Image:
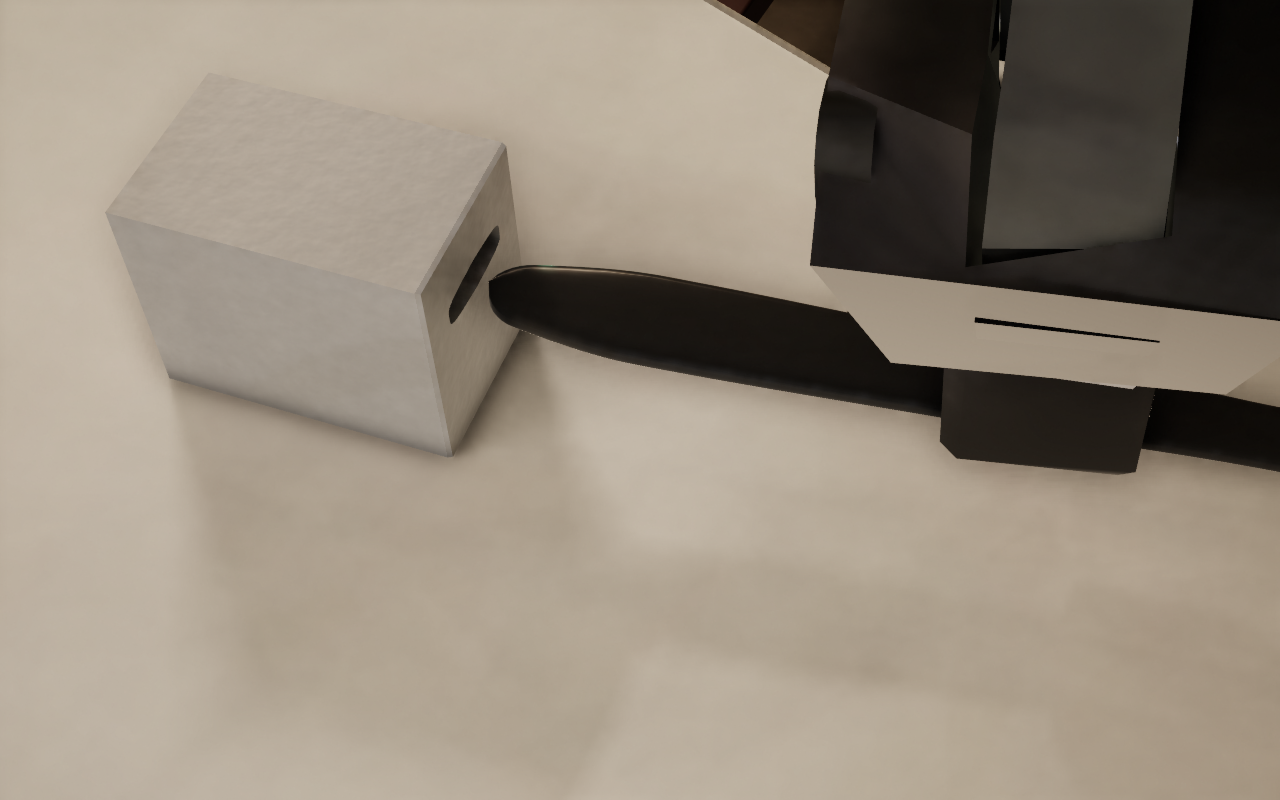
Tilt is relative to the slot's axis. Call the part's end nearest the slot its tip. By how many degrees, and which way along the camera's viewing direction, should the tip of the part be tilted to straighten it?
4° away from the camera

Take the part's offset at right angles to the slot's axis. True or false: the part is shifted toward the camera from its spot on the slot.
False

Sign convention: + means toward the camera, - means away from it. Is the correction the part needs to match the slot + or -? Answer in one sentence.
The correction is +.

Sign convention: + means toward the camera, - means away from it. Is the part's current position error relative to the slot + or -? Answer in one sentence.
The error is -.

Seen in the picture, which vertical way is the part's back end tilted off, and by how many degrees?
Up, 4°

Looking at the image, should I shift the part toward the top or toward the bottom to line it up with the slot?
Shift it toward the top of the image.

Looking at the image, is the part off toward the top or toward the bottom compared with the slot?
It's off toward the bottom of the image.
